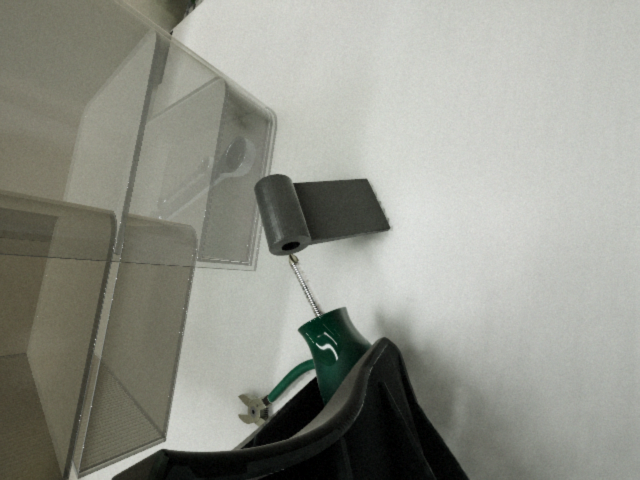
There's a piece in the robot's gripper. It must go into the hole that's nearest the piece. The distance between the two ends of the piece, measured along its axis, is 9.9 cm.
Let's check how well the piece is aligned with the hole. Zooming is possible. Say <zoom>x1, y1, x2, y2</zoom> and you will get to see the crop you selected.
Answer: <zoom>230, 210, 330, 310</zoom>
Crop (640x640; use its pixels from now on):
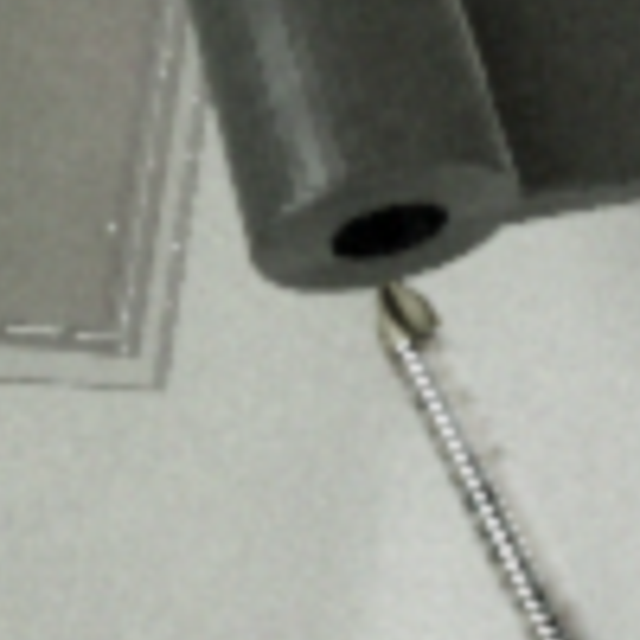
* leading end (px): [385, 283]
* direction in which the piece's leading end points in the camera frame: [-0.45, -0.82, 0.34]
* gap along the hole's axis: 2.2 mm
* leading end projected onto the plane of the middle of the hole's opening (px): [379, 262]
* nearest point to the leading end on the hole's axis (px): [395, 253]
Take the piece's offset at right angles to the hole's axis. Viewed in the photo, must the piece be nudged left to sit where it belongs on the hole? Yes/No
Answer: No
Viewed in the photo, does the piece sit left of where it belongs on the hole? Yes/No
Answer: Yes
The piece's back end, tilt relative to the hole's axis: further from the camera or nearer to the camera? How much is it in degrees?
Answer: 2 degrees further
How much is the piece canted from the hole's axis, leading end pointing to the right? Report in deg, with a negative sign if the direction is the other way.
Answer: -9
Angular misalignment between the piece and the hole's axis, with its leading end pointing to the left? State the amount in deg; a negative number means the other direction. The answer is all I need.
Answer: +9
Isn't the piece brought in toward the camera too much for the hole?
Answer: No
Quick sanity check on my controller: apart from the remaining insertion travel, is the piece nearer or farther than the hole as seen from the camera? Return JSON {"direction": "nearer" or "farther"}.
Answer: {"direction": "farther"}
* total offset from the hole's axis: 6.4 mm
